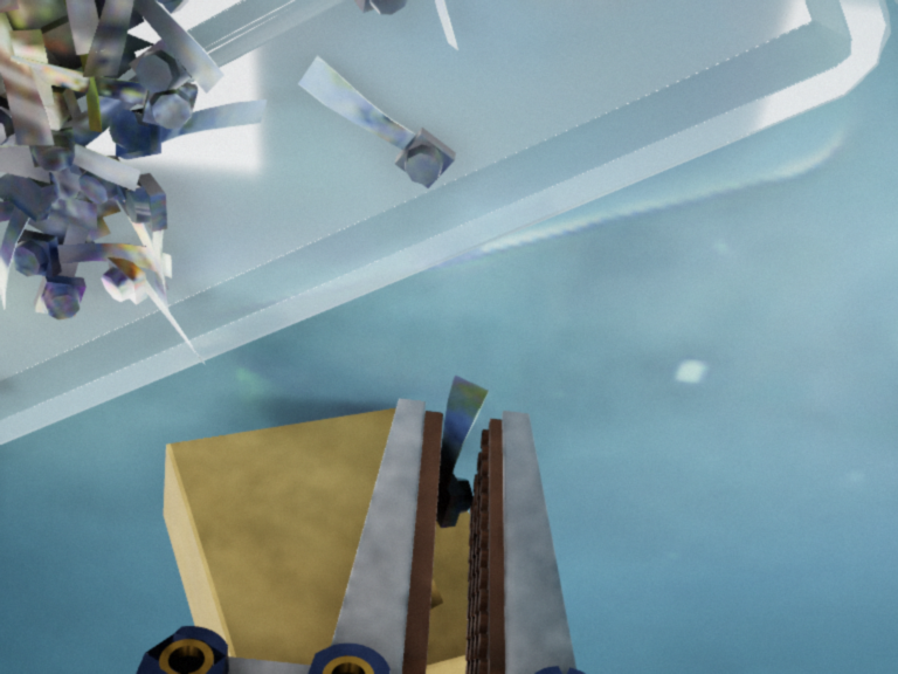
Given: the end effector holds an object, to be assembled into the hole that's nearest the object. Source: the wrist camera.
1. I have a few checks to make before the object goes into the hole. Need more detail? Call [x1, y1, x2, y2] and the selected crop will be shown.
[240, 344, 570, 674]
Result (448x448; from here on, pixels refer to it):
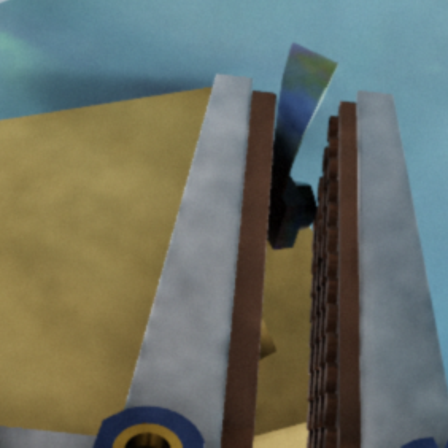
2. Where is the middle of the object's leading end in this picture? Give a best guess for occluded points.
(280, 227)
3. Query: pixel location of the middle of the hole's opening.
(222, 328)
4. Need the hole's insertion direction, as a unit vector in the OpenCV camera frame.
[-0.19, 0.76, 0.62]
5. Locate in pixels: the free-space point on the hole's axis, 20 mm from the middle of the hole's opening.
(249, 229)
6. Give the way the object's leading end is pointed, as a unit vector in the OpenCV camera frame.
[-0.21, 0.80, 0.56]
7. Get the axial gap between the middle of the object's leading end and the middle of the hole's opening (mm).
16.5
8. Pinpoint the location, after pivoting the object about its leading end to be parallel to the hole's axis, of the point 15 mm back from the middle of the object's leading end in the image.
(303, 146)
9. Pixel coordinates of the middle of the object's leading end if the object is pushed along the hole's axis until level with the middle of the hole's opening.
(256, 307)
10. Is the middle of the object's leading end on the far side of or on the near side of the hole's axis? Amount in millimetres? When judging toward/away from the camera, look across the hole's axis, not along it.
4.8 mm to the far side
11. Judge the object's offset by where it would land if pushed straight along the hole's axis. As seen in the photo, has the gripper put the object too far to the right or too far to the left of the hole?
It has put it too far to the right.
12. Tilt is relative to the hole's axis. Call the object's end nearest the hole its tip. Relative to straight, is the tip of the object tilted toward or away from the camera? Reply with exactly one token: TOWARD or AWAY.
TOWARD
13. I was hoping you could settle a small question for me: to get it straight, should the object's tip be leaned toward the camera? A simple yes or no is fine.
No
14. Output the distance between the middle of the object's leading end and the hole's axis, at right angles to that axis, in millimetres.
6.1
